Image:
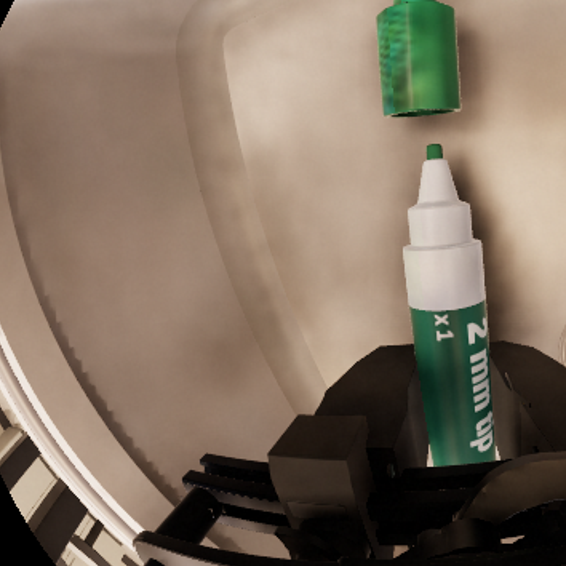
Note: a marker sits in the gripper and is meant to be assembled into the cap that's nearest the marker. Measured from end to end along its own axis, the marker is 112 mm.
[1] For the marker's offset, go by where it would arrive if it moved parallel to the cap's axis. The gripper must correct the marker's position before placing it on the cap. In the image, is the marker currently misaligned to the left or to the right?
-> To the right
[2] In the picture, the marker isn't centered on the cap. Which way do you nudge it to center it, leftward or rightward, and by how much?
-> Leftward, 1.9 mm
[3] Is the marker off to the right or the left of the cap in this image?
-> The right
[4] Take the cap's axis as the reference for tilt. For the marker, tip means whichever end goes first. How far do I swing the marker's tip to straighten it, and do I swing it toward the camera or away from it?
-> 10°, toward the camera
